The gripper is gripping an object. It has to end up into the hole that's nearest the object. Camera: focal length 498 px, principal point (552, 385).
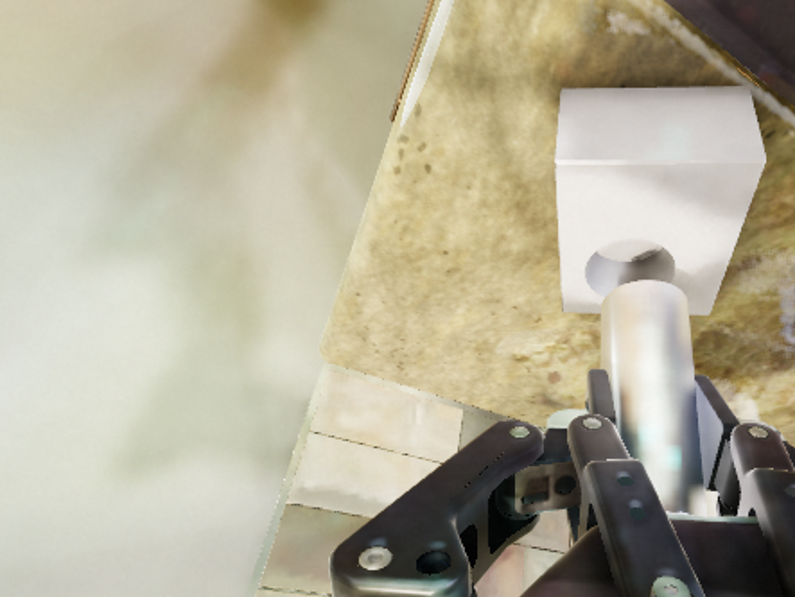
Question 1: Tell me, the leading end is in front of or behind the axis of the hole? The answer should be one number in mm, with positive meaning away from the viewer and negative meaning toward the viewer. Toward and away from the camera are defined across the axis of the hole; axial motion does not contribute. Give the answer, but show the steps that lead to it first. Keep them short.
Leading end at (643, 305), hole at (629, 272)
Gap along the axis ≈ 21.1 mm
Pushed straight in, it lands at (641, 263)
Its miss has a component of 8.8 px toward the viewer
Scale that way ≈ 1.77 px/mm
Offset = 8.8 / 1.77 = 5.0 mm
So: -5.0
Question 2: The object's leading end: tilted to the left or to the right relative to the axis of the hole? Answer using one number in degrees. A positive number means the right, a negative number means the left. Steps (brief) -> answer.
Leading end at (643, 305)
50 mm back along its center line: (648, 434)
If it were straight, that would be at (648, 430)
The difference has a component of 0.1 px to the left
At about 3.18 px/mm, that's 0.1 / 3.18 = 0.0 mm
Its back end leans asin(0.0 / 50) = 0° that way
So: 0
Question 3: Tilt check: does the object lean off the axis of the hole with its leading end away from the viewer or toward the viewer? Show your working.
If it were straight, the object would be seen about 51° from end-on
It's seen about 55° from end-on
Its back end leans 55 - 51 = 4° away from the viewer, so its leading end points toward the viewer
So: toward
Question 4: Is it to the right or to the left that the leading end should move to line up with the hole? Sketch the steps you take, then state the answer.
Leading end at (643, 305), hole at (629, 272)
Gap along the axis ≈ 21.1 mm
Pushed straight in, it lands at (641, 263)
Its miss has a component of 12.6 px to the right
Scale that way ≈ 2.59 px/mm
Offset = 12.6 / 2.59 = 4.9 mm
So: left
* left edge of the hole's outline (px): (584, 275)
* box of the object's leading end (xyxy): [600, 279, 687, 329]
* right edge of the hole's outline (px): (676, 269)
